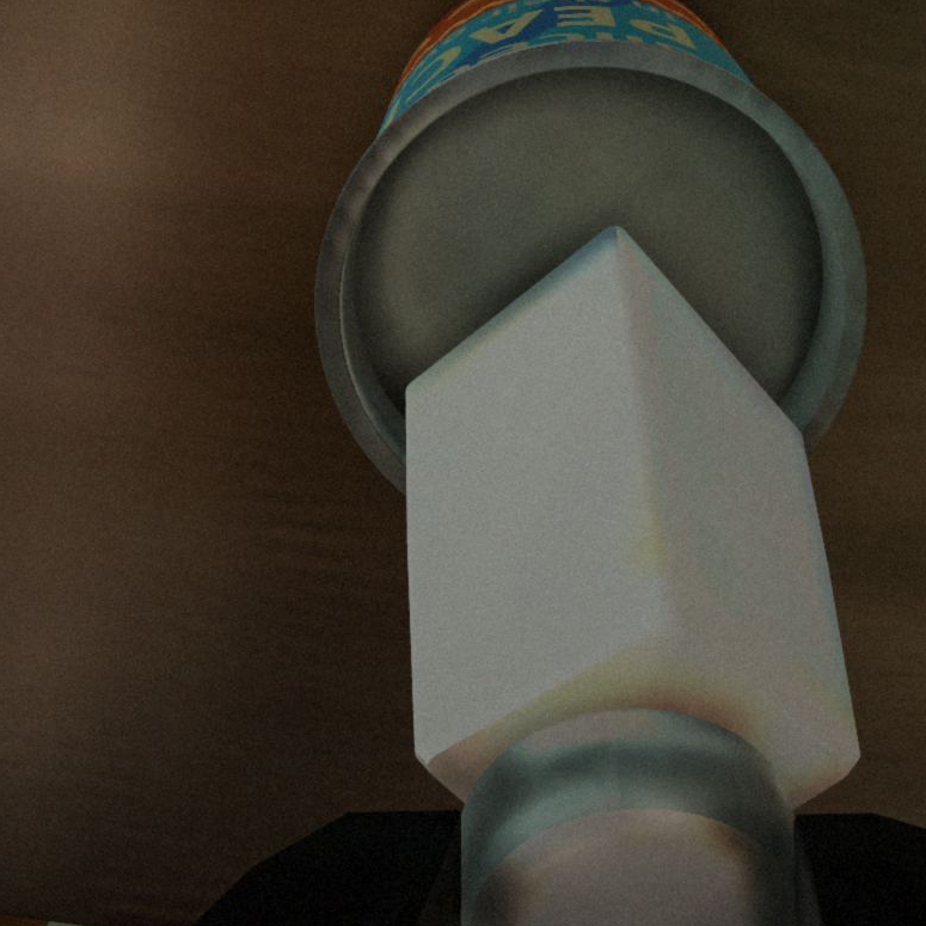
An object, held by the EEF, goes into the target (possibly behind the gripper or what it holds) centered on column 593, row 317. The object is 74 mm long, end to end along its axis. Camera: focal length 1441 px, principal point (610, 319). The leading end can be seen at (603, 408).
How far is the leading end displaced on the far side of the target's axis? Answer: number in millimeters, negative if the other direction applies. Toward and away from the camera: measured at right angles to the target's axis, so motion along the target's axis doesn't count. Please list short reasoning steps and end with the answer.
Leading end at (603, 408), target at (593, 317)
Gap along the axis ≈ 6.7 mm
Pushed straight in, it lands at (601, 386)
Its miss has a component of 68.7 px farther from the camera
Scale that way ≈ 7.57 px/mm
Offset = 68.7 / 7.57 = 9.1 mm
Answer: 9.1

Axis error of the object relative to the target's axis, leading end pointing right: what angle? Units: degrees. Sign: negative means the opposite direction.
1

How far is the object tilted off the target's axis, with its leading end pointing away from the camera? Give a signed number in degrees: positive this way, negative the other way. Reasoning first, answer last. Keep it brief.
Leading end at (603, 408)
50 mm back along its center line: (631, 712)
If it were straight, that would be at (632, 649)
The difference has a component of 65.7 px farther from the camera
At about 9.59 px/mm, that's 65.7 / 9.59 = 6.9 mm
Its rear end leans asin(6.9 / 50) = 8° that way, so its leading end points closer to the camera
Answer: -8
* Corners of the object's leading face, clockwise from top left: (395, 380), (616, 218), (805, 435), (593, 573)
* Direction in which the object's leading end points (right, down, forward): [-0.05, -0.48, 0.87]
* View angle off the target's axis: 21°
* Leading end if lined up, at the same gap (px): (596, 338)
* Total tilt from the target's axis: 8°
